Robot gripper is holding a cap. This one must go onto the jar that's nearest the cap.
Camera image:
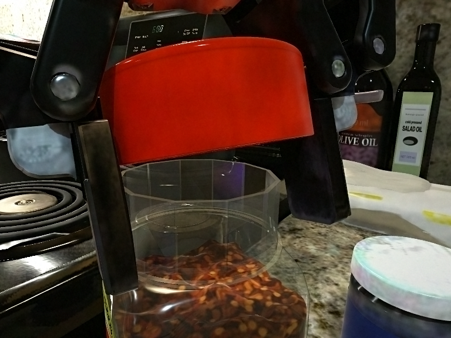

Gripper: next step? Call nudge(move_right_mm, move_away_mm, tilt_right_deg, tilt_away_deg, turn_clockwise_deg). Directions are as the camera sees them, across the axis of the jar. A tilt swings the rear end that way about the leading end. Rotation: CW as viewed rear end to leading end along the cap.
nudge(-4.5, 6.2, 10, -11, 0)

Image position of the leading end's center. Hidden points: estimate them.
(213, 150)

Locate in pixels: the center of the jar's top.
(198, 175)

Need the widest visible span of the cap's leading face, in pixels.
205 px

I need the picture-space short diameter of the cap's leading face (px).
2 px

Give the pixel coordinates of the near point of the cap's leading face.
(212, 149)

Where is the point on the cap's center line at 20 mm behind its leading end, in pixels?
(202, 81)

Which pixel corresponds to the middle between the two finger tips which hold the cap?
(236, 257)

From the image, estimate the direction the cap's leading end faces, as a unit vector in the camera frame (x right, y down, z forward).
[0.16, 0.99, 0.05]

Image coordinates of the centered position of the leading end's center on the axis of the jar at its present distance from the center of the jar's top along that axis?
(198, 147)

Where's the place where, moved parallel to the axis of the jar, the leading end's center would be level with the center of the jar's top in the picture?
(213, 181)
